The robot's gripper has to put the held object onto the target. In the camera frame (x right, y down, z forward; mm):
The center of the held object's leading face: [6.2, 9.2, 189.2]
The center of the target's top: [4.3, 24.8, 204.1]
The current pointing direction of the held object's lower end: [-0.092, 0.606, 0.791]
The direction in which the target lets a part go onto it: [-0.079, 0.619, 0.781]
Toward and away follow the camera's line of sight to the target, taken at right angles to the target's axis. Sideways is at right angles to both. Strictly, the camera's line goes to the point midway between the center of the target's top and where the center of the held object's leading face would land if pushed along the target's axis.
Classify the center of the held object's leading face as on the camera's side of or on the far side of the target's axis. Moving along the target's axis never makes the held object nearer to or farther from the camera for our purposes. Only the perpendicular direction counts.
far side
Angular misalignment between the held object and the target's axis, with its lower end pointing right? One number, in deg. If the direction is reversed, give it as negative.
-1
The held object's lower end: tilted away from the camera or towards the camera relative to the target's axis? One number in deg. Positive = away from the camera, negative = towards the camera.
1
